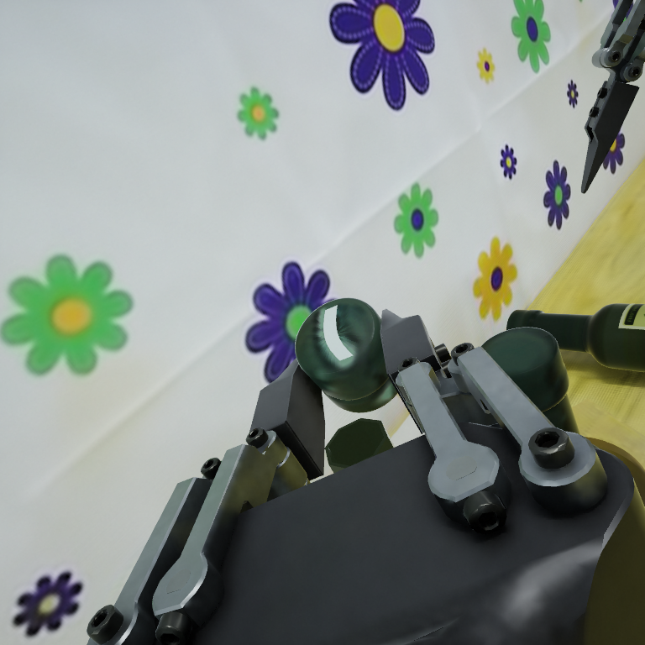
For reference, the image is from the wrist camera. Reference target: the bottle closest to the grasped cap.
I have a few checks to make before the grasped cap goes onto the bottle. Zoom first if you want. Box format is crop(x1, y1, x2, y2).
crop(230, 230, 470, 470)
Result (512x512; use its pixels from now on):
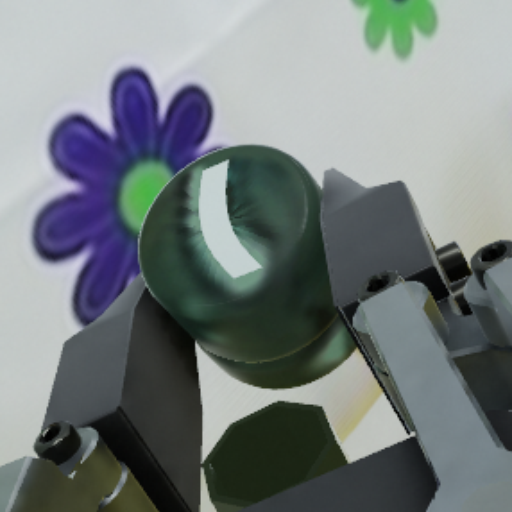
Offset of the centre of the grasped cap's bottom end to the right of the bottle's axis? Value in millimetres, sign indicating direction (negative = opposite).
16.0
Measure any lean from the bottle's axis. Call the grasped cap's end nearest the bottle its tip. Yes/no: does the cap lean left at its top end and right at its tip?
yes
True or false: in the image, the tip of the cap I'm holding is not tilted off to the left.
True
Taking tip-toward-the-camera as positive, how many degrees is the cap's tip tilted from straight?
-22 degrees
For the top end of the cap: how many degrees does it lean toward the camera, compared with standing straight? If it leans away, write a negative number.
+22°
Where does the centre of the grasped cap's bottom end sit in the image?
(292, 308)
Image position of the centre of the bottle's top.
(266, 451)
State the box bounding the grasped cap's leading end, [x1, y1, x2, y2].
[211, 230, 380, 392]
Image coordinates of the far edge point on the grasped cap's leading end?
(252, 250)
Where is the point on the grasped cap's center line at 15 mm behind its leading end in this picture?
(257, 265)
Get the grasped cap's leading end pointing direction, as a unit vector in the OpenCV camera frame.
[0.44, 0.53, 0.72]
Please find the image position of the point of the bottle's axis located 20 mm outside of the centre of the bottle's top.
(219, 370)
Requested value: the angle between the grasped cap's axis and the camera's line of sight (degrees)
36
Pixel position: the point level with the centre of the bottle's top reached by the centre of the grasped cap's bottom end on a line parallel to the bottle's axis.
(343, 406)
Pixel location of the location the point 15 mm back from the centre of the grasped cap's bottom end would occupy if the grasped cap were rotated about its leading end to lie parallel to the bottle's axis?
(257, 239)
